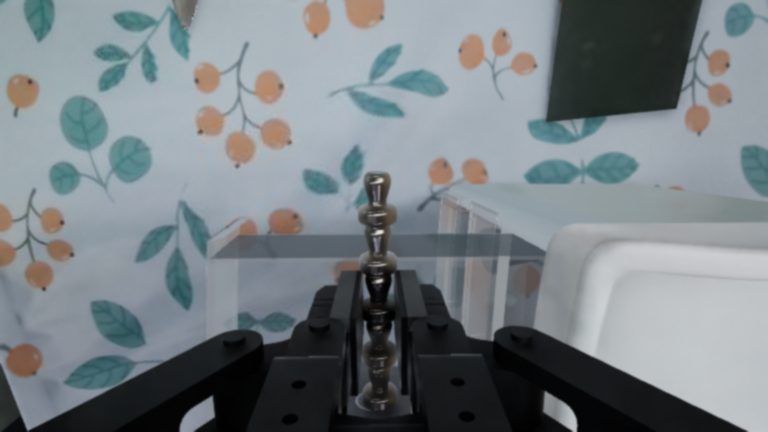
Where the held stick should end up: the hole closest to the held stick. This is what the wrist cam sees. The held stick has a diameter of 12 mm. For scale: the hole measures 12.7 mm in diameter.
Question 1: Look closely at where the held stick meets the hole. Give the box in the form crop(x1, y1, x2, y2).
crop(290, 252, 470, 432)
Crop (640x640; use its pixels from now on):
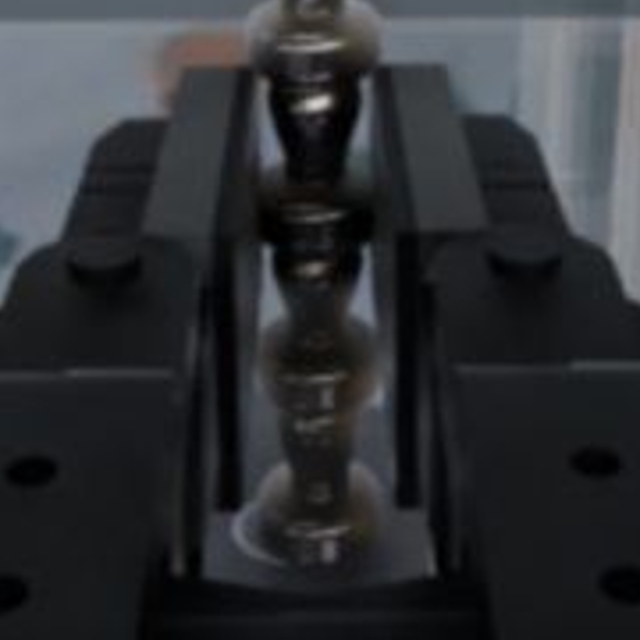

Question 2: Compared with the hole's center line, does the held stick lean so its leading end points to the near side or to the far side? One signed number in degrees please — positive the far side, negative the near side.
+6

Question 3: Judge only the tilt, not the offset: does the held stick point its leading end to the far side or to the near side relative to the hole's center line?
far side

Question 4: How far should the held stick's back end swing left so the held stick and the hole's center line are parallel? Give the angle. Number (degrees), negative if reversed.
0

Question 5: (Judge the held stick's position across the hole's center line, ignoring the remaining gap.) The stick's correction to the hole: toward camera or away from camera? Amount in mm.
Away from camera, 5.2 mm.

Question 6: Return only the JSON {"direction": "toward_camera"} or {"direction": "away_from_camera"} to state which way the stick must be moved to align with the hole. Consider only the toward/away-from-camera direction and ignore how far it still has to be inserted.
{"direction": "away_from_camera"}

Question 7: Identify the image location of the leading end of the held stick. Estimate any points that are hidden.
(320, 537)

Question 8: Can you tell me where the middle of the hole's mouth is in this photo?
(304, 526)

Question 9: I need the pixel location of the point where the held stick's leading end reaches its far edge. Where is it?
(319, 499)

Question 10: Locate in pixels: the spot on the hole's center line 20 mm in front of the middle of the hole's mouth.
(302, 332)

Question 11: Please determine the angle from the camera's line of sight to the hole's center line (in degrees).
61

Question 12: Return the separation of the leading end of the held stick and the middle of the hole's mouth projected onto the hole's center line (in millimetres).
1.8

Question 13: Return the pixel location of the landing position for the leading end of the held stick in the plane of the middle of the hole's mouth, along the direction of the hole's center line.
(320, 554)

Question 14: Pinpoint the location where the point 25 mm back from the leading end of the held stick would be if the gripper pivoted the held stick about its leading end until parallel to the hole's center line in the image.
(317, 286)
